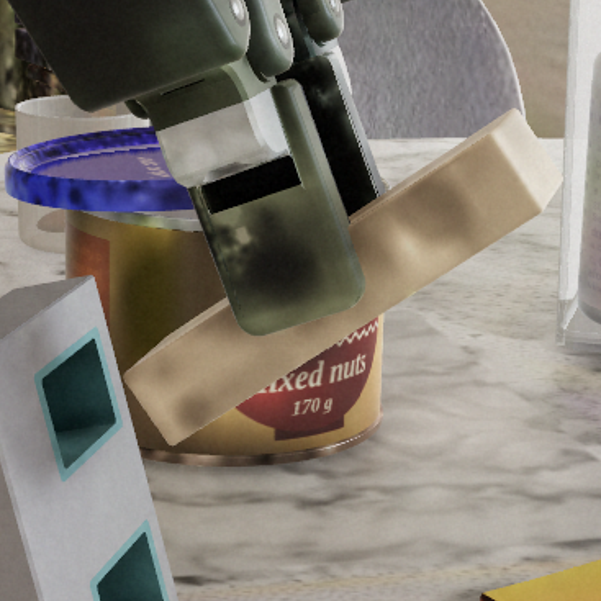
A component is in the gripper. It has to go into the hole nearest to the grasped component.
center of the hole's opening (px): [80, 401]
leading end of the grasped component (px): [167, 391]
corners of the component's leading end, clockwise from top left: [119, 376], [165, 336], [212, 404], [169, 448]
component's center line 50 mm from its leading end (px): [401, 240]
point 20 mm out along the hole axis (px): [184, 384]
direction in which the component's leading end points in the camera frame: [-0.78, 0.50, 0.37]
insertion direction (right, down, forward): [-0.94, 0.16, 0.32]
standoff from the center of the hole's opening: 17.8 mm
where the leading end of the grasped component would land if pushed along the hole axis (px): [73, 406]
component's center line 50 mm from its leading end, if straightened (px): [447, 345]
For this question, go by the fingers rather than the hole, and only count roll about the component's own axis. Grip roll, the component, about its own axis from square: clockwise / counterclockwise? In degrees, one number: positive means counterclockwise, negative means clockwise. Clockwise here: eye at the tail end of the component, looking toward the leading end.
0
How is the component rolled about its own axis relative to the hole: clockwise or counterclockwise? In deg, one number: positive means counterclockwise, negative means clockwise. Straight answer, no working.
0
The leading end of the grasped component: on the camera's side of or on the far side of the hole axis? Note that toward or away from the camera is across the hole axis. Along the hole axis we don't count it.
camera's side
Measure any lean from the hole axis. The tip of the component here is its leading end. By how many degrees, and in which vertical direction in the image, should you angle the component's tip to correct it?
21° up
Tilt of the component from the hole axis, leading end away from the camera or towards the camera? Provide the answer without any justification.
away
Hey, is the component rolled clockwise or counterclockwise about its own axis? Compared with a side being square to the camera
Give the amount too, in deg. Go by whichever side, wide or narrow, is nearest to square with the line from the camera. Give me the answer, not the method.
counterclockwise, 4°
